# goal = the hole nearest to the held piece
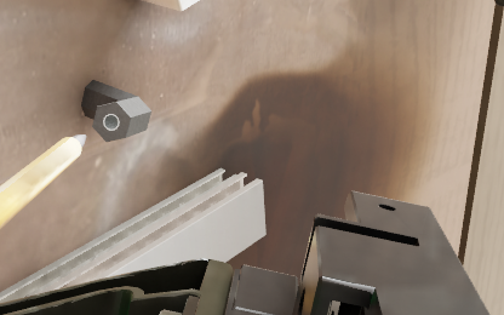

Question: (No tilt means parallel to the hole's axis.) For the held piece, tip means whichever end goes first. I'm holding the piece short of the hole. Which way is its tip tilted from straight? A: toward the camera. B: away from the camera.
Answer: B

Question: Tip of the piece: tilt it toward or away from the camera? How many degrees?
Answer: Toward, 9°

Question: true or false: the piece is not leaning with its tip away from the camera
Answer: false

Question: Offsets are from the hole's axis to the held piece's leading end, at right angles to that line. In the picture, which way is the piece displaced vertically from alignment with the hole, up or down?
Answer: Down

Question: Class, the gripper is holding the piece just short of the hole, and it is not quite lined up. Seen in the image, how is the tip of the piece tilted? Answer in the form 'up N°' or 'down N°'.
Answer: up 6°

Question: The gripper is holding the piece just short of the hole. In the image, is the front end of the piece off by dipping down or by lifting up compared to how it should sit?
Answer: up

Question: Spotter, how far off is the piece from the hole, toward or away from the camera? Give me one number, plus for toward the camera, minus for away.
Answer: +1.3 mm

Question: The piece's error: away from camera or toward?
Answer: Toward the camera.
